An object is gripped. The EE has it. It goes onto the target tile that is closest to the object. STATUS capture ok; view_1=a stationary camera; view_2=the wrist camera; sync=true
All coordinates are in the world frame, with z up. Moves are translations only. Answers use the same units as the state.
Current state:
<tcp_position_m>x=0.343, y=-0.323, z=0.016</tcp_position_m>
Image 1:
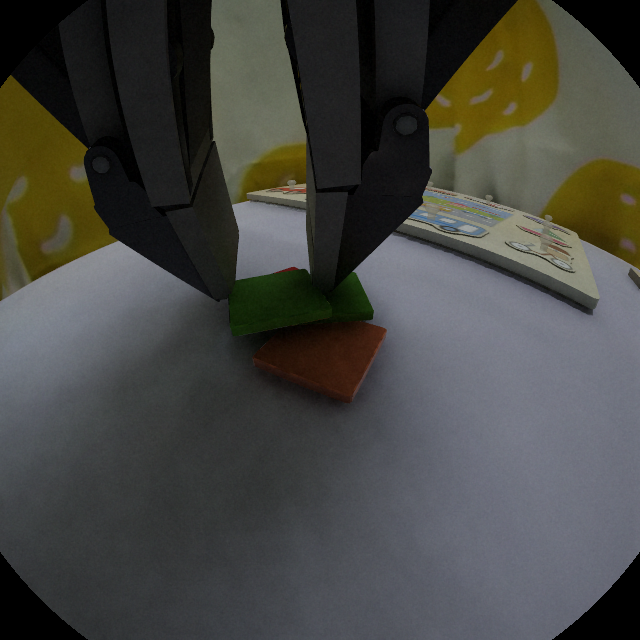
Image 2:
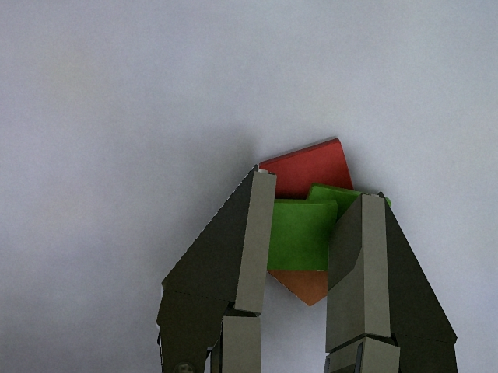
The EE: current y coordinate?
-0.323 m
